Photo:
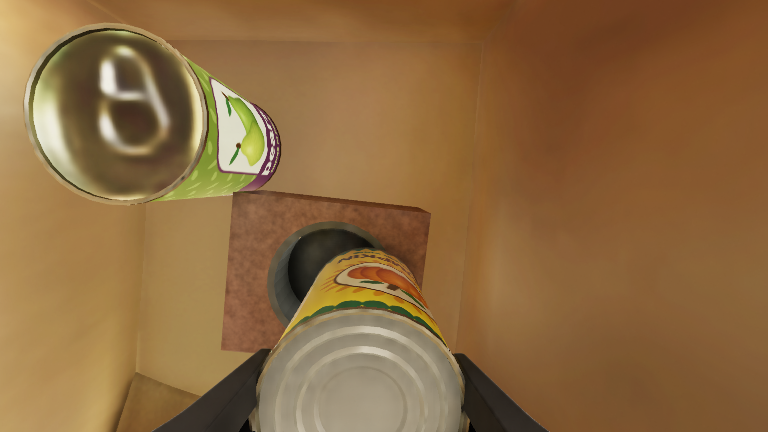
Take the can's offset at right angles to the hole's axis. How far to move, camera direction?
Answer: 5.0 mm toward the camera.
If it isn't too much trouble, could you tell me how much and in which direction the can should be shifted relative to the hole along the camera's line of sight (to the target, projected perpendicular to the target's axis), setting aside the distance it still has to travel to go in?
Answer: 5.0 mm toward the camera
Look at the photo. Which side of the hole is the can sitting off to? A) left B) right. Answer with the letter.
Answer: B
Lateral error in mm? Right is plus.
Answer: 17.9 mm
